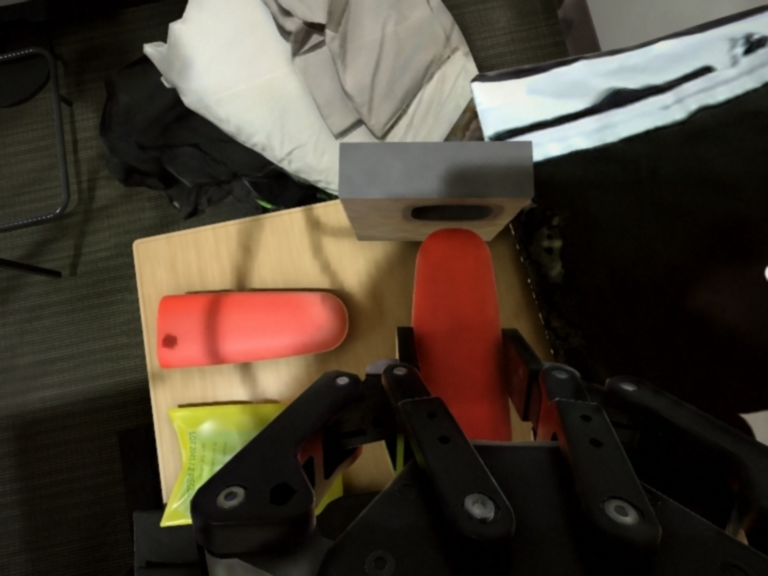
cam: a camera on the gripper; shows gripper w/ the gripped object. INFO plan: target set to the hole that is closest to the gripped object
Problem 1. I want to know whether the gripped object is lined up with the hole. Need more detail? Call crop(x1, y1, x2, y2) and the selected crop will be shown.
crop(320, 50, 690, 420)
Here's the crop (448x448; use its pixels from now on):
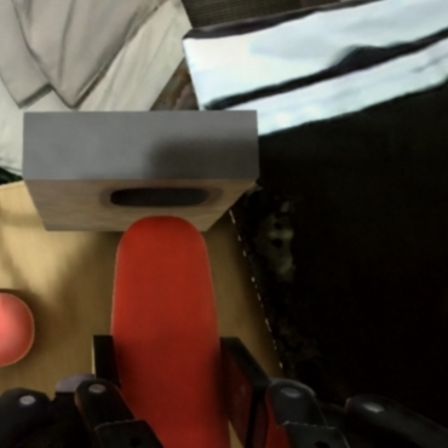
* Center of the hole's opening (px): [159, 197]
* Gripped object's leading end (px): [159, 220]
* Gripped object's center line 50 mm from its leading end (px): [163, 347]
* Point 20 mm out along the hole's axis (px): [159, 247]
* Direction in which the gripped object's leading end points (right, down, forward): [0.01, -0.97, 0.25]
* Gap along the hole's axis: 0.87 cm
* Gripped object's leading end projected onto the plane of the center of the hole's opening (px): [159, 199]
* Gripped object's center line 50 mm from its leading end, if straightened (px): [161, 348]
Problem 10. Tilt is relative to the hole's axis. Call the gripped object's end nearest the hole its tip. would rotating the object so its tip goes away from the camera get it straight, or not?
no
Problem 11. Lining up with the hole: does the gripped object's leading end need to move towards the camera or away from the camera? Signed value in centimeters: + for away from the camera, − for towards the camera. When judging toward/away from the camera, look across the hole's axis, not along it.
-0.17
